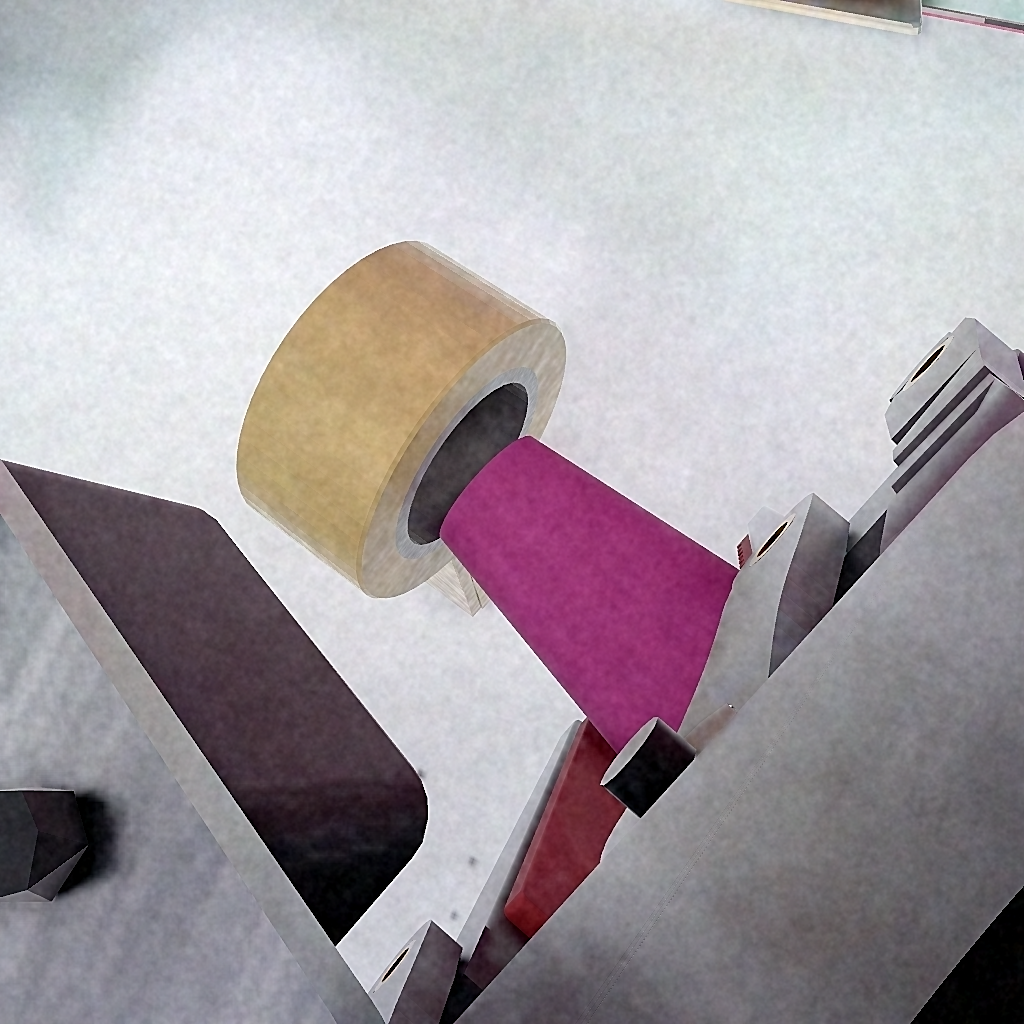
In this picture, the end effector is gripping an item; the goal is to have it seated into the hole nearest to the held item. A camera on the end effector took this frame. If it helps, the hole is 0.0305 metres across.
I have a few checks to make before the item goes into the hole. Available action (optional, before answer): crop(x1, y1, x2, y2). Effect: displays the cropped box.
crop(220, 210, 830, 820)
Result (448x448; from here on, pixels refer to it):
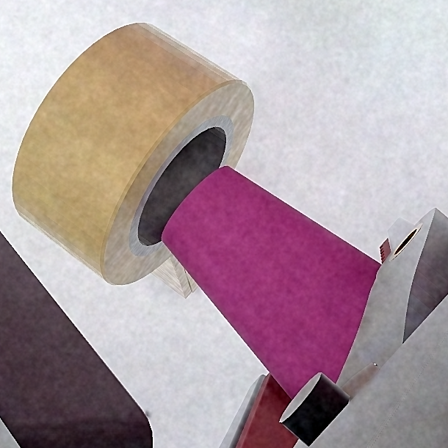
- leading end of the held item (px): (196,204)
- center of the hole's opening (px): (183,187)
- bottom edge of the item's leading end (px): (162,243)
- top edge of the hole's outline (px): (223,129)
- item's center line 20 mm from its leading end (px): (266,265)
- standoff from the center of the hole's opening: 5.1 mm
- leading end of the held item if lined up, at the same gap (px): (202,200)
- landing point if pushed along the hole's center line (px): (177,191)
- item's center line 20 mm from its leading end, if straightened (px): (271,256)
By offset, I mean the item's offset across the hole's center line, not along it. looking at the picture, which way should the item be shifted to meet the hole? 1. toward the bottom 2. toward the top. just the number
2
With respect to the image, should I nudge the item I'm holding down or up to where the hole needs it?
up
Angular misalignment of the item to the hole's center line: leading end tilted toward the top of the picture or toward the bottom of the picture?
up
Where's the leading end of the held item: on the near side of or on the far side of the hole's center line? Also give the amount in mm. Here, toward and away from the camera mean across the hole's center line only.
1.8 mm to the near side
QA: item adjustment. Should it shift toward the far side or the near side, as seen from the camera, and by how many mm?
Far side, 1.8 mm
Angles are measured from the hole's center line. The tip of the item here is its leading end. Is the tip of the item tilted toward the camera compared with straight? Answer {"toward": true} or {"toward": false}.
{"toward": true}
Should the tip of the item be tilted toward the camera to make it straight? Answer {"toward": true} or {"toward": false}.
{"toward": false}
